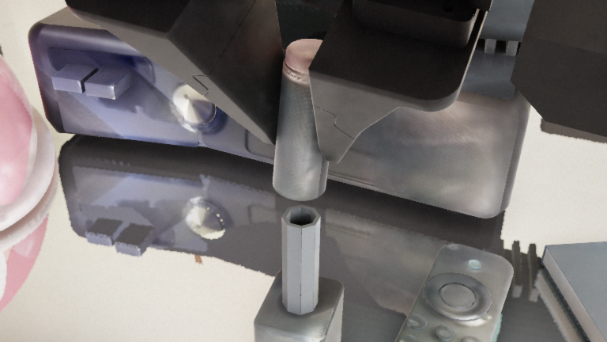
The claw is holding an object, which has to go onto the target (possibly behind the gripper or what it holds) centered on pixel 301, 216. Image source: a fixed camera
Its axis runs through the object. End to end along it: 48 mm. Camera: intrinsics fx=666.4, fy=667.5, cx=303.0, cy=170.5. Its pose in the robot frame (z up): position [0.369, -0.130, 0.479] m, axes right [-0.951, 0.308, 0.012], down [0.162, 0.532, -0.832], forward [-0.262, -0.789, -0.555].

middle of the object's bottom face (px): [299, 184]
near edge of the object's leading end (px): [298, 200]
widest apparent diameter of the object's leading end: 53 px
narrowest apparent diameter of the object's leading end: 32 px
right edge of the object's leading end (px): [325, 186]
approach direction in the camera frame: [-0.01, 0.83, 0.56]
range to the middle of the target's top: 22.3 cm
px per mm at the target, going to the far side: 1.8
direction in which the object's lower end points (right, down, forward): [-0.09, 0.81, 0.58]
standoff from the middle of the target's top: 14 mm
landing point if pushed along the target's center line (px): [298, 219]
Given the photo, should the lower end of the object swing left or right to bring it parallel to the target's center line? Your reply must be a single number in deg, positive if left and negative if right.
-4.4
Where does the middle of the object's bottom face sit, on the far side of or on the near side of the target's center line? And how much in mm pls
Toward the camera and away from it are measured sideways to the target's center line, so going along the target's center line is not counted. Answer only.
2 mm to the near side
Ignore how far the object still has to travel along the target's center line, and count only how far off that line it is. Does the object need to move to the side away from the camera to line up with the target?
Yes
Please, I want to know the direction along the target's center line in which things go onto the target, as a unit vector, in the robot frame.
[0.00, 0.00, -1.00]
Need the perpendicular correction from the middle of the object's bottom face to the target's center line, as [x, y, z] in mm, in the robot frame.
[-1.2, -1.5, 0.0]
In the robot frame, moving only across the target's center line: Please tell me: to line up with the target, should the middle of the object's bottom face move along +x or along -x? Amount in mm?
1 mm -x
